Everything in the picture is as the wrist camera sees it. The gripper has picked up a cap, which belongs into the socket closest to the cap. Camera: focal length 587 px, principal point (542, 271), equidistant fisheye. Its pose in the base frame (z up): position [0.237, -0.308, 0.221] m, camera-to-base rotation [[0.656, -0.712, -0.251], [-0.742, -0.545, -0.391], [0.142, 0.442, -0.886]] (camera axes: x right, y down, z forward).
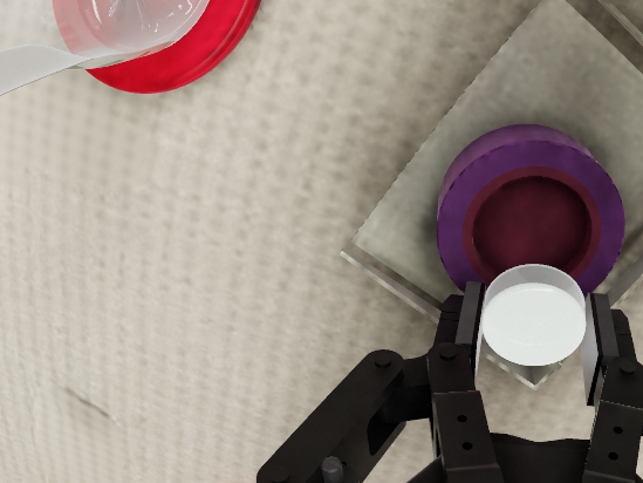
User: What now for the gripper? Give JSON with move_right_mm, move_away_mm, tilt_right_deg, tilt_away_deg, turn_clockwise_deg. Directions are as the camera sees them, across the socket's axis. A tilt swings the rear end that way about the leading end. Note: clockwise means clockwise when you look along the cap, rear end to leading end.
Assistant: {"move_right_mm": 6.8, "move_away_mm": -26.2, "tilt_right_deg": 10, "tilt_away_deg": -4, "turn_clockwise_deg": 0}
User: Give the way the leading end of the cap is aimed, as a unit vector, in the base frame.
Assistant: [0.18, -0.03, -0.98]
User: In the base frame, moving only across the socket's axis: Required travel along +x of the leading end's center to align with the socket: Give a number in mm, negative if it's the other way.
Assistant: +20
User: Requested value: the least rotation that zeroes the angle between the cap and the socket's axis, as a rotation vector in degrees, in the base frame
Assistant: [2, 10, 0]
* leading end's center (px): (534, 306)
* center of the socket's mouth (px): (532, 234)
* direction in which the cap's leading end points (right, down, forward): [0.00, -0.55, 0.84]
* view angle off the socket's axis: 24 degrees
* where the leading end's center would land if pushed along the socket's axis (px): (532, 300)
